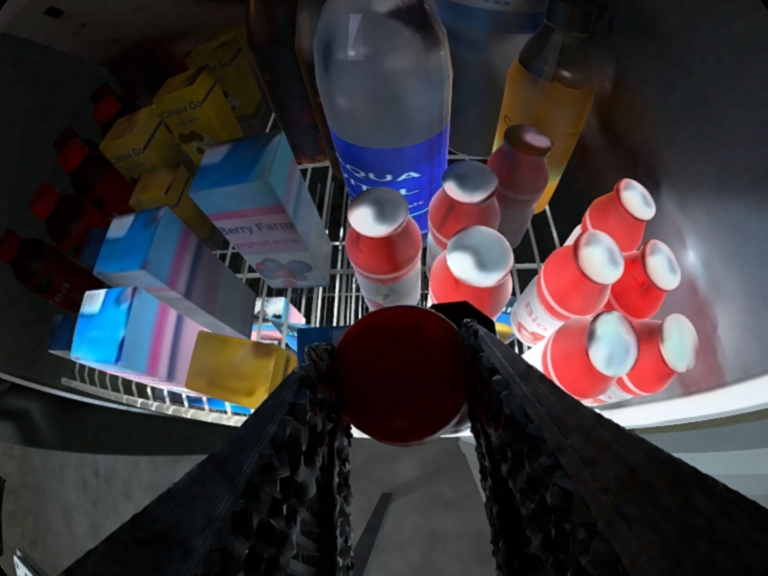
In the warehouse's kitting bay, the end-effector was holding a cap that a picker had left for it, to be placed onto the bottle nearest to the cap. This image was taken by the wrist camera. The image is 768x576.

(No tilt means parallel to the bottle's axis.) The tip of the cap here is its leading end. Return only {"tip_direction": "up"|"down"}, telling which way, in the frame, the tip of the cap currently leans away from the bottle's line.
{"tip_direction": "down"}
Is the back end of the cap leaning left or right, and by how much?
Left, 2°
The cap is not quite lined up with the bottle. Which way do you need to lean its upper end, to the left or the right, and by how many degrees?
To the right, 2°
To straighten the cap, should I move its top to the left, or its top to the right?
Top to the right
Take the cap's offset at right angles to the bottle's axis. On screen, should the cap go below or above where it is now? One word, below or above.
above
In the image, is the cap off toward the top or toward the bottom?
Bottom
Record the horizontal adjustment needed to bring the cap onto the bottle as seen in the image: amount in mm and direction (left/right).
13.0 mm right
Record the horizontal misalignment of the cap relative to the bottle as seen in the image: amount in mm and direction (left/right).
13.0 mm left
